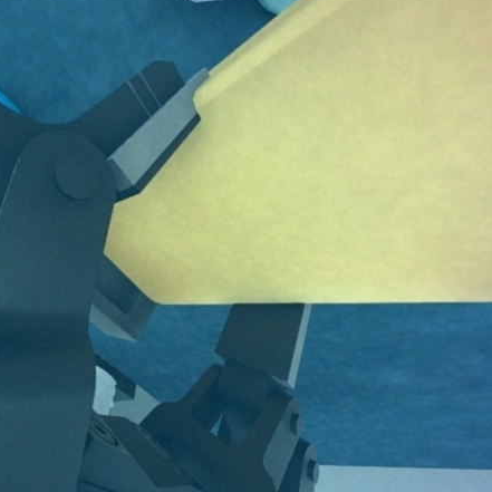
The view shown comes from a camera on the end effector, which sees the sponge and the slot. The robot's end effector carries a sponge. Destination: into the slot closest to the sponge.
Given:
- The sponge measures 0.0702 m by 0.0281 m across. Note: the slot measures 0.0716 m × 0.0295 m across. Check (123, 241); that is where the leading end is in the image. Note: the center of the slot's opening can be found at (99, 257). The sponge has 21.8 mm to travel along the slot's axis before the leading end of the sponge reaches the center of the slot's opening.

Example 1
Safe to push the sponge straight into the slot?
Not yet. Swing the sponge's back end 3.9° nearer to the camera, pivoting on its leading end. Shift the sponge 0.0047 m toward the bottom of the picture and 0.0027 m nearer to the camera. Then slide it straight in.

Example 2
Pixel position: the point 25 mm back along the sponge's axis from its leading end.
(162, 229)

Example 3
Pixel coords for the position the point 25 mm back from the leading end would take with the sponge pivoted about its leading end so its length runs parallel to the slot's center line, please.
(159, 231)

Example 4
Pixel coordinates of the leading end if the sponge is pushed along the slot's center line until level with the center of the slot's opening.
(101, 247)

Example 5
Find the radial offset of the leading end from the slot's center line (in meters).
0.0054
